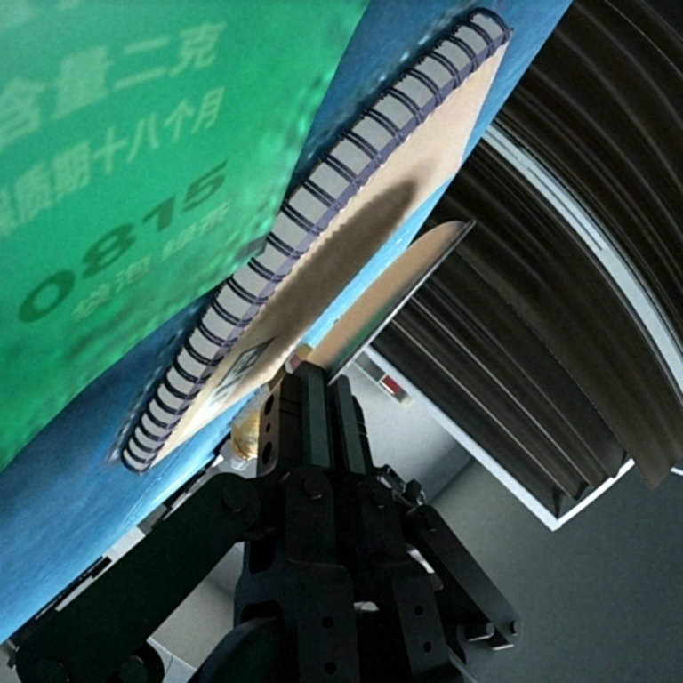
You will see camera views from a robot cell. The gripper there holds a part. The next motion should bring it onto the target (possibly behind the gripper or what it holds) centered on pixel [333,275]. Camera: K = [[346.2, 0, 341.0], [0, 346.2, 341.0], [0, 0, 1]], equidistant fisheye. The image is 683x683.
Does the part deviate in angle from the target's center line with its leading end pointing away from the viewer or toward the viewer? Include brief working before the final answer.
If it were straight, the part would be seen about 89° from end-on
It's seen about 85° from end-on
Its back end leans 89 - 85 = 4° toward the viewer, so its leading end points away from the viewer
Answer: Away
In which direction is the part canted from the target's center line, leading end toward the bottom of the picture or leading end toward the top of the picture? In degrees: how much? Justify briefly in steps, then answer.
Leading end at (355, 315)
10 mm back along its center line: (371, 329)
If it were straight, that would be at (371, 329)
The difference has a component of 0.3 px toward the top of the picture
At about 2.06 px/mm, that's 0.3 / 2.06 = 0.1 mm
Its back end leans asin(0.1 / 10) = 1° that way, so its leading end points toward the bottom of the picture
Answer: 1 degree down
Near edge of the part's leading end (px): (343, 309)
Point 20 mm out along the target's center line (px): (366, 305)
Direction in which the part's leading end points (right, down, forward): [-0.74, -0.67, 0.06]
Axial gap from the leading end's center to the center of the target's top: 19.4 mm
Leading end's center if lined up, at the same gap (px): (365, 304)
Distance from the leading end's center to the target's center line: 14.5 mm
